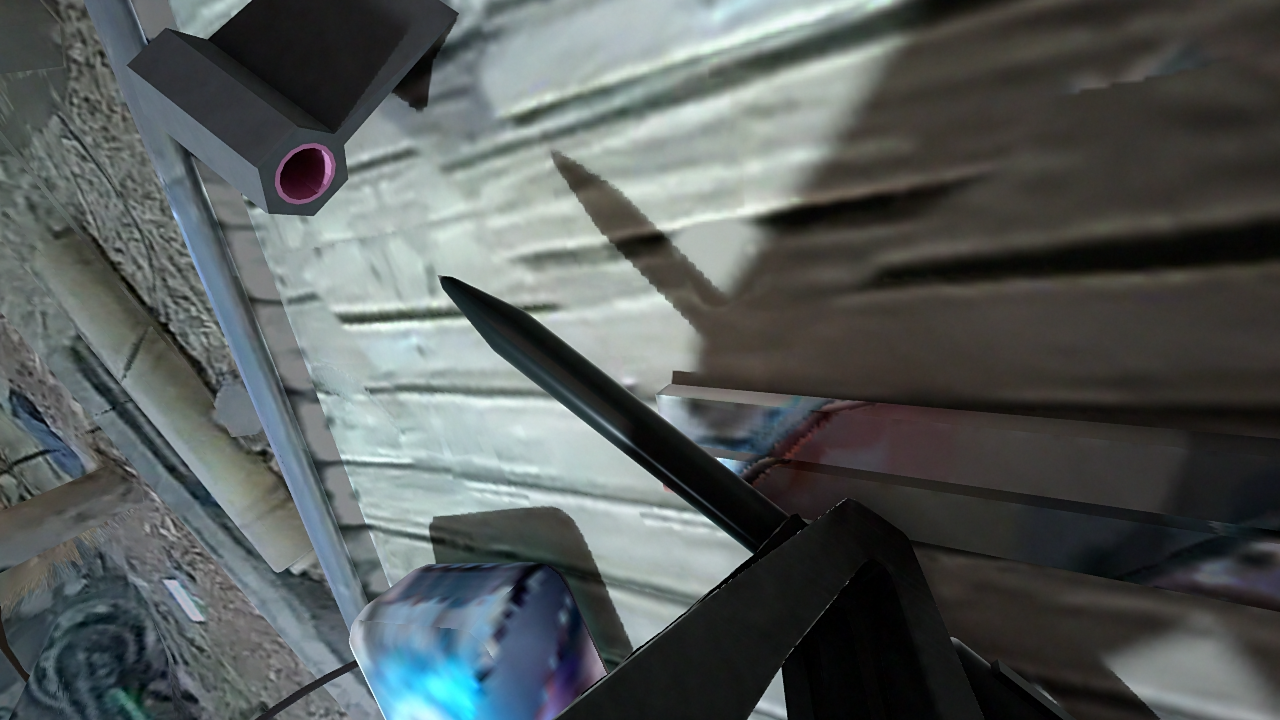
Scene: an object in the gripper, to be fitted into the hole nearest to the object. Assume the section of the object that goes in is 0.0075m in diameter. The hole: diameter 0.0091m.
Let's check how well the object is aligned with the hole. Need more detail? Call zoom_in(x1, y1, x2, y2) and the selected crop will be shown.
zoom_in(170, 70, 640, 540)
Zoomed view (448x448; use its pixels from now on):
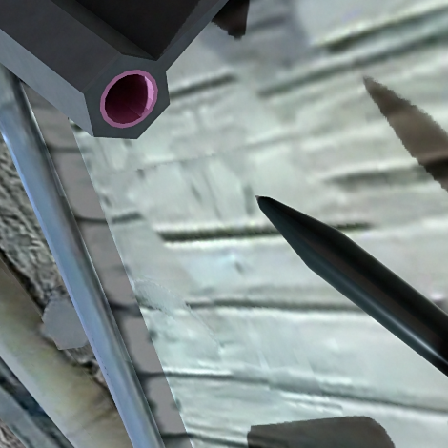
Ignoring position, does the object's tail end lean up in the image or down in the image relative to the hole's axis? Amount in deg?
0°
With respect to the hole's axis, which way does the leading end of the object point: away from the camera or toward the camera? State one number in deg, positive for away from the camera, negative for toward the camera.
-10
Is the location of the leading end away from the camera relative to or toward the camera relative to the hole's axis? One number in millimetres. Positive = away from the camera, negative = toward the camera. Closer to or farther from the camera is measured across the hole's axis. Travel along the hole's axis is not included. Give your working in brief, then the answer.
Leading end at (255, 195), hole at (129, 99)
Gap along the axis ≈ 29.6 mm
Pushed straight in, it lands at (131, 100)
Its miss has a component of 1.8 px away from the camera
Scale that way ≈ 4.66 px/mm
Offset = 1.8 / 4.66 = 0.4 mm
Answer: 0.4
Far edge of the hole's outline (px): (146, 112)
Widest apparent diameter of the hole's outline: 55 px
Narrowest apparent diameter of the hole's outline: 43 px
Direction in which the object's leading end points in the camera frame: [-0.79, -0.61, 0.08]
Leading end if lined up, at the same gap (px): (253, 194)
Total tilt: 10°
